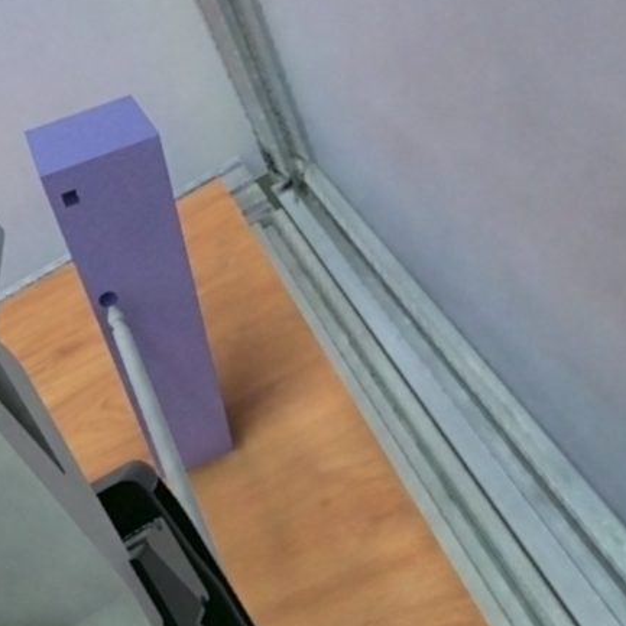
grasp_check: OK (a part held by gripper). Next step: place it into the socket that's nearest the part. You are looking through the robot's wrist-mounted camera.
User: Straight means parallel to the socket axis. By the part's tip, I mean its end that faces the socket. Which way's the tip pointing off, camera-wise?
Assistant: Toward the camera.
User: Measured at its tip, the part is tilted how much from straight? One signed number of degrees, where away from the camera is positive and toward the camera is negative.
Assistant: -11°
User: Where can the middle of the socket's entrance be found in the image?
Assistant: [108, 299]
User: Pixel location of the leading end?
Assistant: [111, 307]
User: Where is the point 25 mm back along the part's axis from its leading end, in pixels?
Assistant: [132, 359]
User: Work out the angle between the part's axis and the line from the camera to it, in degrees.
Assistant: 52
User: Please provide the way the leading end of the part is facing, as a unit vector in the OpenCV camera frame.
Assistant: [-0.32, -0.74, 0.59]
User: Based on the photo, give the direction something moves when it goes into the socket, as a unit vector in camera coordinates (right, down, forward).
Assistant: [-0.29, -0.61, 0.73]
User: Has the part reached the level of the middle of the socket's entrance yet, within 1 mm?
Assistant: no
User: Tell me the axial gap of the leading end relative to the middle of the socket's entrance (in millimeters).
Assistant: 4.9
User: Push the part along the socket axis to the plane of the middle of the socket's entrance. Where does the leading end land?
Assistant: [108, 299]
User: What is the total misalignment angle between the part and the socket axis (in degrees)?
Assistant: 11
